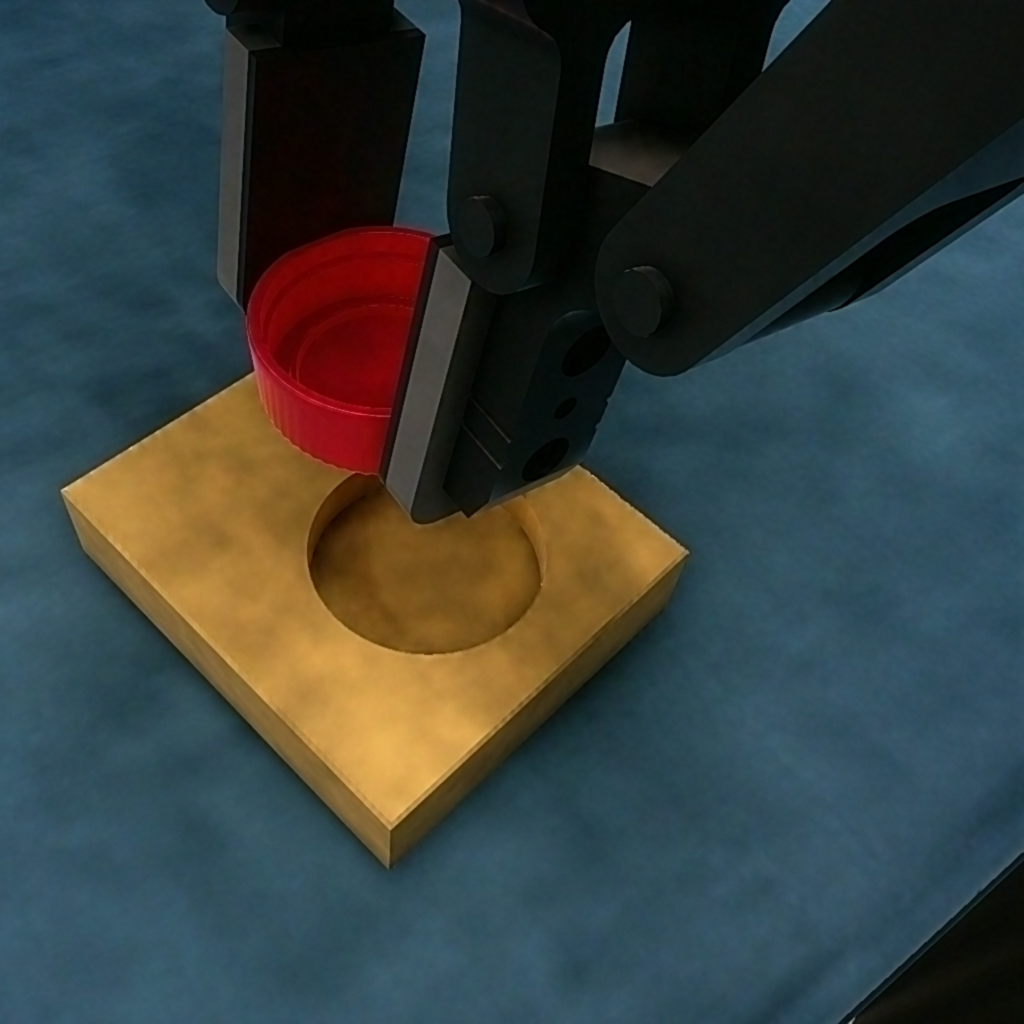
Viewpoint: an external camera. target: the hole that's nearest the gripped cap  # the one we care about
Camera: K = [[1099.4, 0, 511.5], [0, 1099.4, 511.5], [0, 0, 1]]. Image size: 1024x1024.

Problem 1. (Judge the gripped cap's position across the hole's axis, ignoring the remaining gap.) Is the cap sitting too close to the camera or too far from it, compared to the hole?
Too far

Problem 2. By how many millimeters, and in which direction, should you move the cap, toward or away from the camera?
5.6 mm toward the camera

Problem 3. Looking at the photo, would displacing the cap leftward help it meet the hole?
No
